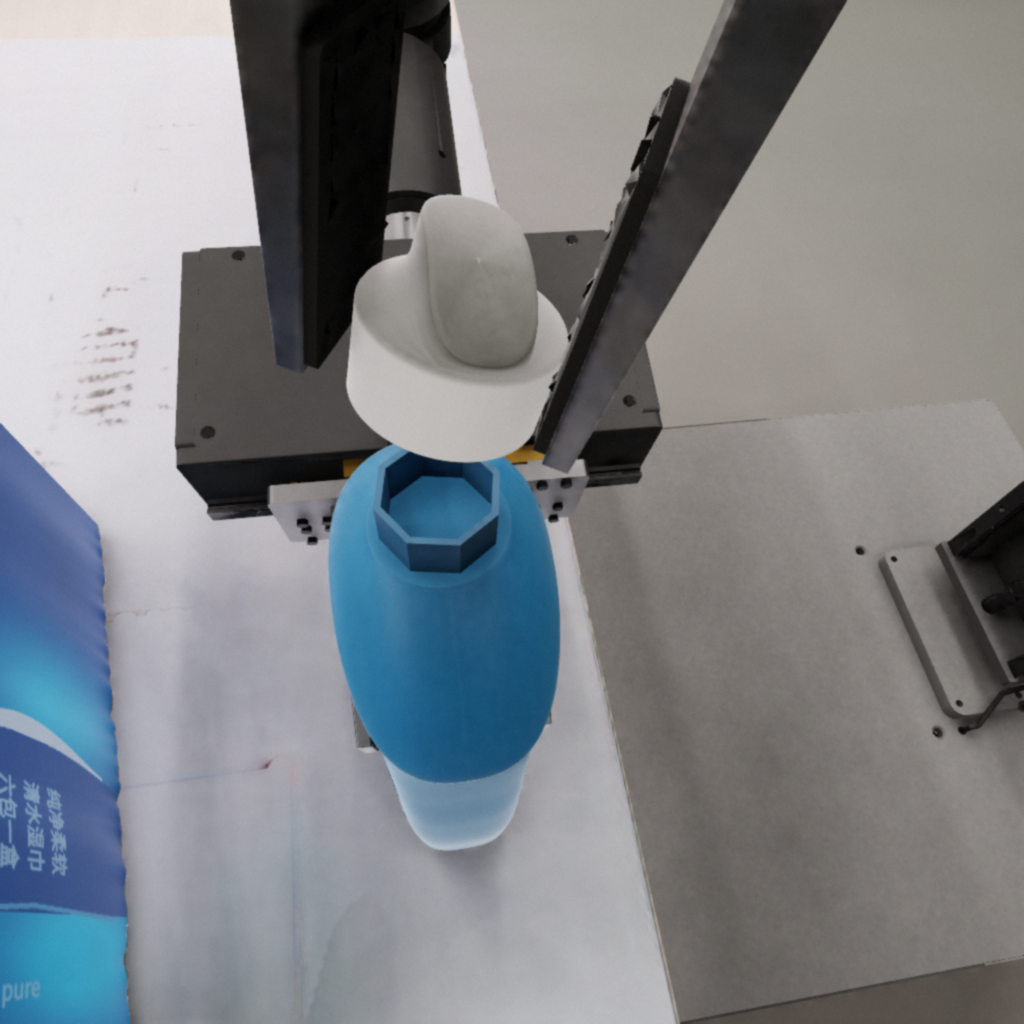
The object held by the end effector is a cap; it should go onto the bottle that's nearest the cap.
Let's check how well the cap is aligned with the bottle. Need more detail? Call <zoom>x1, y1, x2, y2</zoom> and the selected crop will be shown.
<zoom>180, 110, 740, 670</zoom>
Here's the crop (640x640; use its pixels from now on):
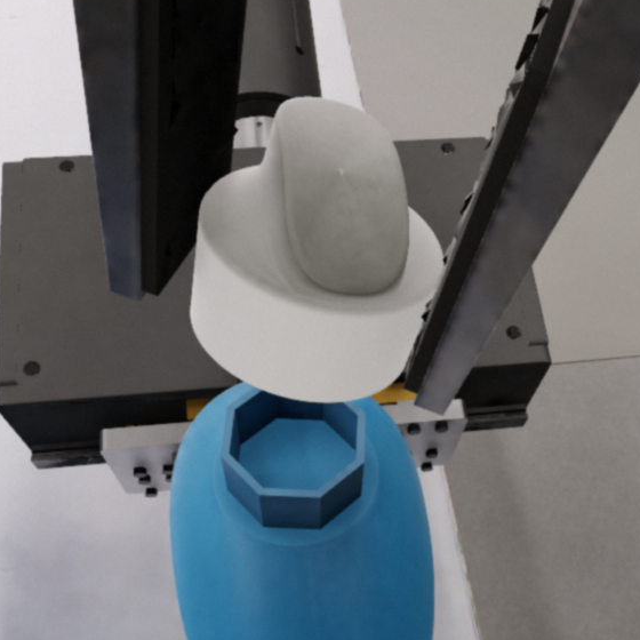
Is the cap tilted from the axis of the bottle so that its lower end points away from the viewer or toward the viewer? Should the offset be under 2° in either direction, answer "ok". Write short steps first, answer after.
If it were straight, the cap would be seen about 39° from end-on
It's seen about 52° from end-on
Its top leans 52 - 39 = 13° away from the viewer, so its lower end points toward the viewer
Answer: toward
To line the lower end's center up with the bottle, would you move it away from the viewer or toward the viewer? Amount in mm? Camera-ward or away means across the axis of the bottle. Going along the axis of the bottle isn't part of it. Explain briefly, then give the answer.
Lower end at [302, 324], bottle at [294, 434]
Gap along the axis ≈ 31.6 mm
Pushed straight on, it lands at [306, 440]
Its miss has a component of 6.5 px toward the viewer
Scale that way ≈ 4.85 px/mm
Offset = 6.5 / 4.85 = 1.3 mm
Answer: 1.3 mm away
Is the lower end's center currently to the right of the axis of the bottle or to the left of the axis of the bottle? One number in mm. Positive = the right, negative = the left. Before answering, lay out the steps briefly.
Lower end at [302, 324], bottle at [294, 434]
Gap along the axis ≈ 31.6 mm
Pushed straight on, it lands at [306, 440]
Its miss has a component of 11.8 px to the right
Scale that way ≈ 5.72 px/mm
Offset = 11.8 / 5.72 = 2.1 mm
Answer: 2.1
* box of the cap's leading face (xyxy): [190, 258, 407, 402]
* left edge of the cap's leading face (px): [190, 308]
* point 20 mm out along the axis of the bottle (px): [290, 366]
